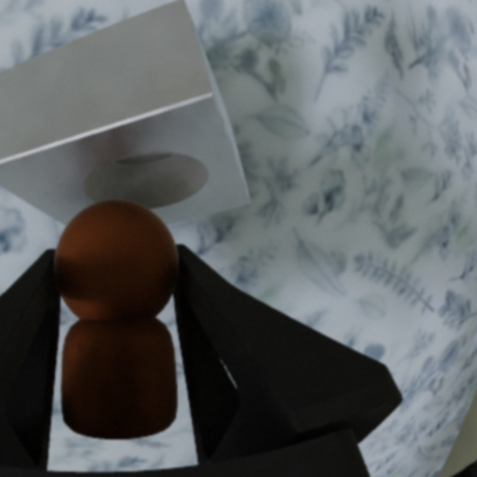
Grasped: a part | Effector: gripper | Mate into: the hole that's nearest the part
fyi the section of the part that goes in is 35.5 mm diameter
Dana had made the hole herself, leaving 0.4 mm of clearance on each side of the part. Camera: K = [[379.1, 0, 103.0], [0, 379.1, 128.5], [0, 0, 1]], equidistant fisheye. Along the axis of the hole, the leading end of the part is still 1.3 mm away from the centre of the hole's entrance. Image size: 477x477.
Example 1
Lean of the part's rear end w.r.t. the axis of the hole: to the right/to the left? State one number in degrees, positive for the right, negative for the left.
-2

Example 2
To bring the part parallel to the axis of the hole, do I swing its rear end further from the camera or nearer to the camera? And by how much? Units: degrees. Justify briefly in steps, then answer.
If it were straight, the part would be seen about 66° from end-on
It's seen about 74° from end-on
Its rear end leans 74 - 66 = 8° further from the camera, so its leading end points nearer to the camera
Answer: 8° nearer

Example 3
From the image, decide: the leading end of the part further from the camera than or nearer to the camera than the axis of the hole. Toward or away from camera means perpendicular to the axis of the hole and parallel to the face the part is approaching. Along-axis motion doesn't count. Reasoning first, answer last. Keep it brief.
Leading end at [114, 201], hole at [146, 185]
Gap along the axis ≈ 1.3 mm
Pushed straight in, it lands at [114, 197]
Its miss has a component of 9.5 px further from the camera
Scale that way ≈ 1.45 px/mm
Offset = 9.5 / 1.45 = 6.6 mm
Answer: Further

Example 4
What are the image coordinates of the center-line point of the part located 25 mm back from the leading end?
[117, 284]

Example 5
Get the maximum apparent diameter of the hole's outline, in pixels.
126

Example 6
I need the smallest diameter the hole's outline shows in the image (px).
56

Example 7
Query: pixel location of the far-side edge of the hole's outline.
[146, 209]

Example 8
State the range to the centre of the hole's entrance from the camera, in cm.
11.0 cm
